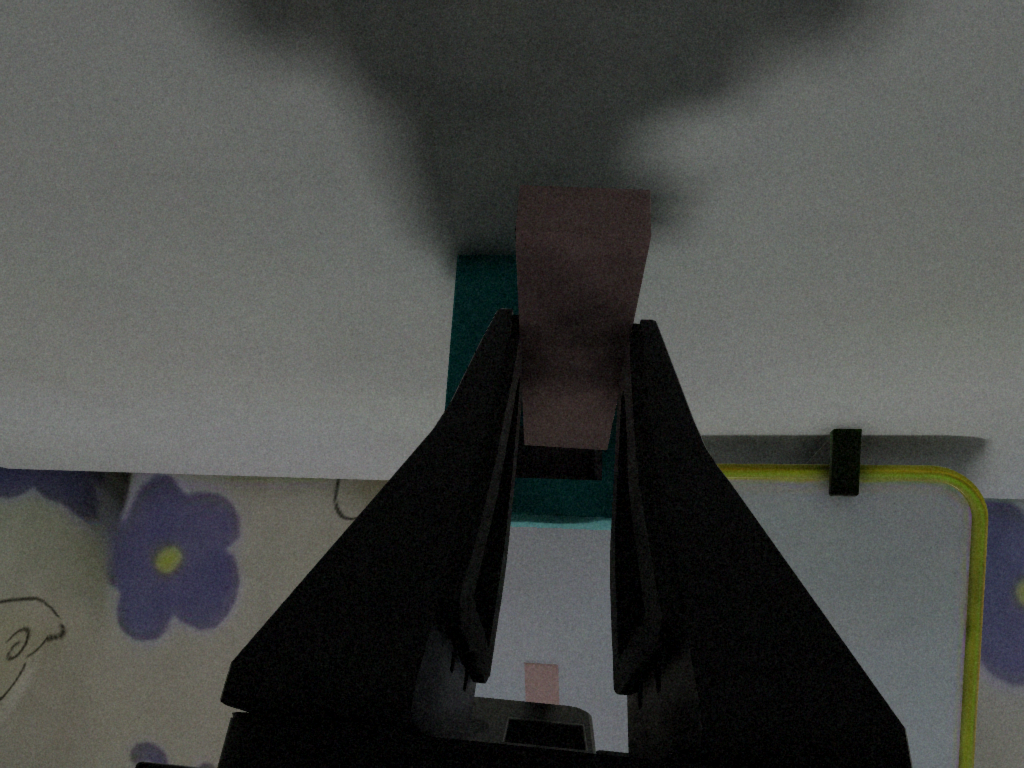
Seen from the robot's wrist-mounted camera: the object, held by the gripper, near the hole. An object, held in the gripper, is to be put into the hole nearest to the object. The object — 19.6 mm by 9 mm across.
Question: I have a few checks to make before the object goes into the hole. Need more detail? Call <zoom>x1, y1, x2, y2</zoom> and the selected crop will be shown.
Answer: <zoom>420, 260, 720, 560</zoom>
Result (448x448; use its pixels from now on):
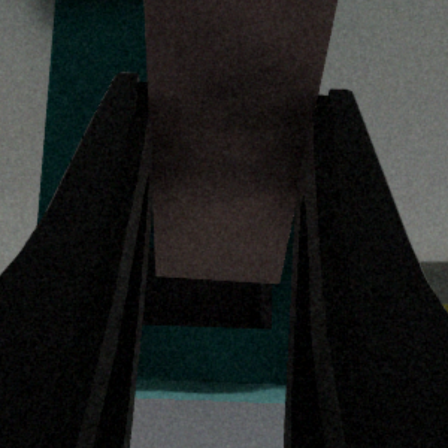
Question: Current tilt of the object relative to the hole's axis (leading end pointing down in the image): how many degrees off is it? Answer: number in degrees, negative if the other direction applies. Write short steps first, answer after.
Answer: Leading end at (218, 254)
50 mm back along its center line: (232, 76)
If it were straight, that would be at (218, 144)
The difference has a component of 70.2 px up in the image
At about 7.83 px/mm, that's 70.2 / 7.83 = 9.0 mm
Its back end leans asin(9.0 / 50) = 10° that way, so its leading end points down in the image
=> 10
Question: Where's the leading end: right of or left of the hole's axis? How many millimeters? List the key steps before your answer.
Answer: Leading end at (218, 254), hole at (198, 287)
Gap along the axis ≈ 14.3 mm
Pushed straight in, it lands at (218, 276)
Its miss has a component of 20.7 px right
Scale that way ≈ 5.79 px/mm
Offset = 20.7 / 5.79 = 3.6 mm
=> right, 3.6 mm
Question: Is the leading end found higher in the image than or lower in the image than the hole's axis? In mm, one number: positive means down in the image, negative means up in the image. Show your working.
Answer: Leading end at (218, 254), hole at (198, 287)
Gap along the axis ≈ 14.3 mm
Pushed straight in, it lands at (218, 276)
Its miss has a component of 11.1 px up in the image
Scale that way ≈ 5.64 px/mm
Offset = 11.1 / 5.64 = 2.0 mm
=> -2.0
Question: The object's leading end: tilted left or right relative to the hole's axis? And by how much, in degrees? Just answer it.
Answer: left, 2°
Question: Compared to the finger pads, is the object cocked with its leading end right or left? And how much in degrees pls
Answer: 0°
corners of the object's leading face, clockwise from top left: (159, 226), (280, 233), (279, 284), (155, 276)
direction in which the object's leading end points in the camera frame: [0.03, 0.48, 0.87]
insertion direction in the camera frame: [0.07, 0.32, 0.94]
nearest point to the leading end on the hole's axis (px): (196, 267)
